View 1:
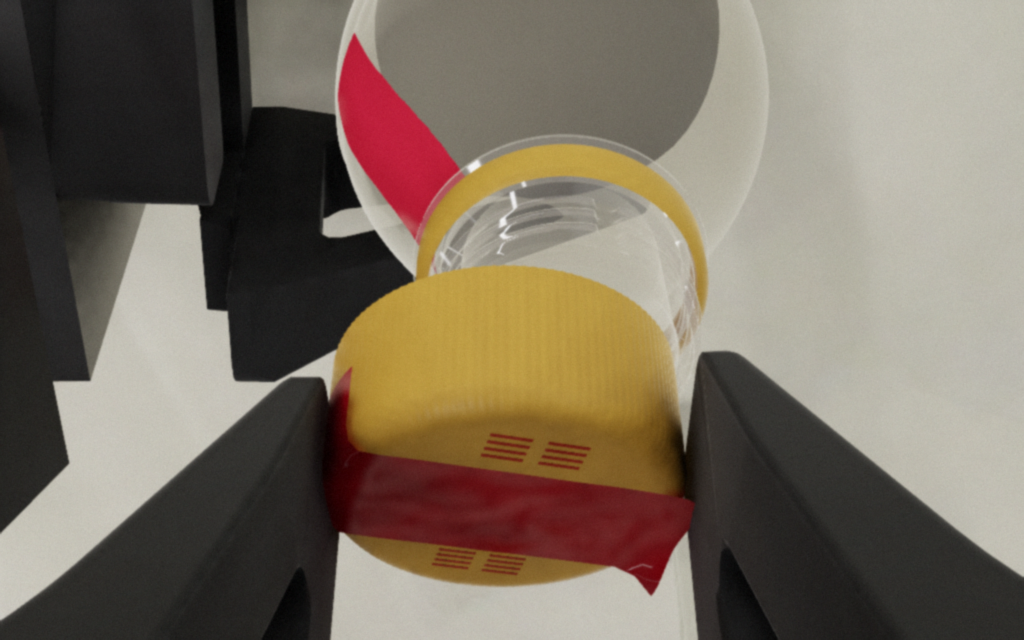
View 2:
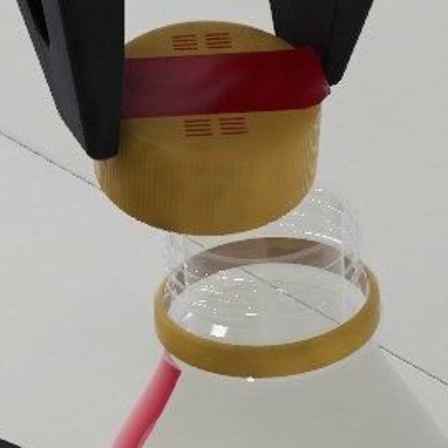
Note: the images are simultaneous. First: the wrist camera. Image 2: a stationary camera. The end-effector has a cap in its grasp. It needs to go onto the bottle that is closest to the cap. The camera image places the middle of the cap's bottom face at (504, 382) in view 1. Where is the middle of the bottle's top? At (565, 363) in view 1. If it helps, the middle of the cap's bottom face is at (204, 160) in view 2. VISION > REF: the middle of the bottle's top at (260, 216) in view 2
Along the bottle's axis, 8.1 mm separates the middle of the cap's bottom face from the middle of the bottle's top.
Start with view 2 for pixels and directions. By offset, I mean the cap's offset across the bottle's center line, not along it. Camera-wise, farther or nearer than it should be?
Farther
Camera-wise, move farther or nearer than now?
Nearer
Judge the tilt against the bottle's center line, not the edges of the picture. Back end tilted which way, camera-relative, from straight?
Toward the camera.
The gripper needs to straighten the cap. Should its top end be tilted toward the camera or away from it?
away
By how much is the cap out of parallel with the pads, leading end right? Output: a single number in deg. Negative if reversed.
-0.4
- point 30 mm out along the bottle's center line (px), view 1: (576, 616)
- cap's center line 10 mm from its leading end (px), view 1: (504, 479)
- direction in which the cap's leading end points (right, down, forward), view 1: [-0.01, -0.76, 0.65]
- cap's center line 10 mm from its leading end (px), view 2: (207, 101)
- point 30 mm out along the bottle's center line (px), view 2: (246, 8)
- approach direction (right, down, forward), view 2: [0.14, 0.81, 0.56]
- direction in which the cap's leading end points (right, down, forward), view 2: [0.05, 0.67, 0.74]
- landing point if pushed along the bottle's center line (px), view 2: (209, 212)
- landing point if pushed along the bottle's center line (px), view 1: (505, 327)
